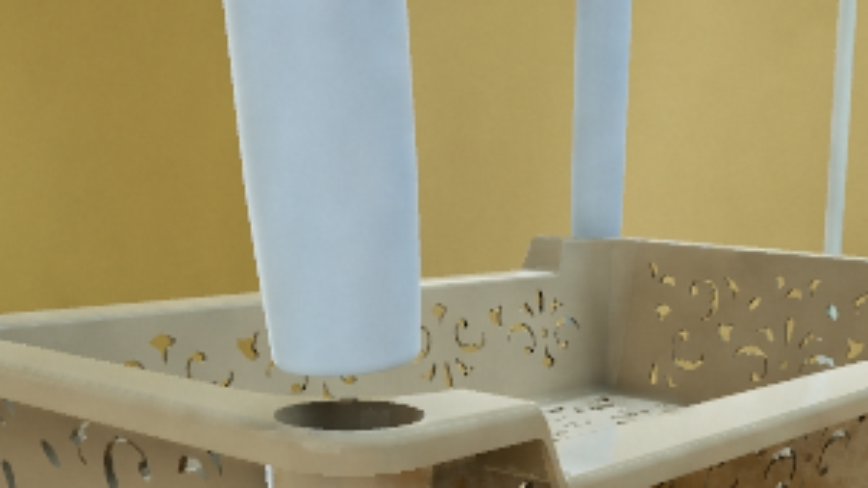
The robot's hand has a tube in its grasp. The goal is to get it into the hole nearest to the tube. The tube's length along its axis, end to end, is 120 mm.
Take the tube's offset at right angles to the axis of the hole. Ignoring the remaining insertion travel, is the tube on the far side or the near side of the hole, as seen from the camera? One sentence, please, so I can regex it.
It is on the near side.
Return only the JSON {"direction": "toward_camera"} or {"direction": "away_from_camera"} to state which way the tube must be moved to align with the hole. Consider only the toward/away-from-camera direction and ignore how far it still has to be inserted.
{"direction": "away_from_camera"}
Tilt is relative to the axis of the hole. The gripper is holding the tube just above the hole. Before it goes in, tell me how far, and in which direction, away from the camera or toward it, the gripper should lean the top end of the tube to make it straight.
5 degrees, away from the camera
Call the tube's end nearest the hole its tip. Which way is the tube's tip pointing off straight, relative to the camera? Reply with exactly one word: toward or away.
away
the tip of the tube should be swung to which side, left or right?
left
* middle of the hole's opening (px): (350, 415)
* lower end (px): (347, 357)
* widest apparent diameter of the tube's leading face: 149 px
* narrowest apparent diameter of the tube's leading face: 37 px
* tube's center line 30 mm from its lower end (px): (321, 59)
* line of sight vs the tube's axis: 75 degrees
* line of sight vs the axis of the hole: 78 degrees
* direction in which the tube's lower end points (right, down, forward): [0.02, 0.95, 0.30]
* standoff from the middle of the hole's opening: 7 mm
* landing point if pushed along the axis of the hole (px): (348, 423)
